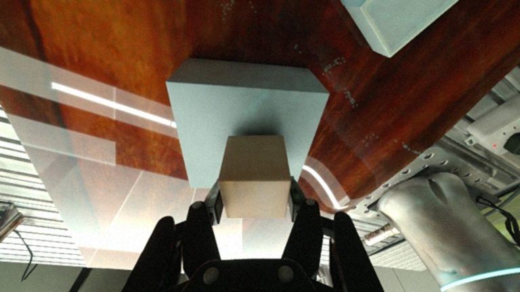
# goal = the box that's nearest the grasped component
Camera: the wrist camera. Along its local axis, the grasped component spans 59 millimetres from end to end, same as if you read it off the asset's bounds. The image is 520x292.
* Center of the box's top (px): (247, 149)
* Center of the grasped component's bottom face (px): (256, 155)
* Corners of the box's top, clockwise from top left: (164, 81), (330, 92), (295, 189), (190, 188)
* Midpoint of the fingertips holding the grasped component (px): (256, 182)
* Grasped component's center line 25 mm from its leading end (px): (255, 172)
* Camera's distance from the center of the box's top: 20.4 cm
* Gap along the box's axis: 8.2 mm
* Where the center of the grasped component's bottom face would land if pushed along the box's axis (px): (255, 150)
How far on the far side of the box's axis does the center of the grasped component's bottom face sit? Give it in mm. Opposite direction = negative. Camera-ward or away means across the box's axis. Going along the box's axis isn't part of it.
2.4
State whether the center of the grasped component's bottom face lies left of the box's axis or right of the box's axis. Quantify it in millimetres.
9.7 mm right
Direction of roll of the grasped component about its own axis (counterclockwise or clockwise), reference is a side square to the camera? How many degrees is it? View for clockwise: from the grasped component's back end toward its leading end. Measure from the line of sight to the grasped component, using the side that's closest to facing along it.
2 degrees counterclockwise
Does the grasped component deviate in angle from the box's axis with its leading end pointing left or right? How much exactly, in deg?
4 degrees right
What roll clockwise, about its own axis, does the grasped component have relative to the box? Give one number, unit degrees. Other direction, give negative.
-6
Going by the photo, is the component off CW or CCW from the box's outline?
It's off 6° CCW.
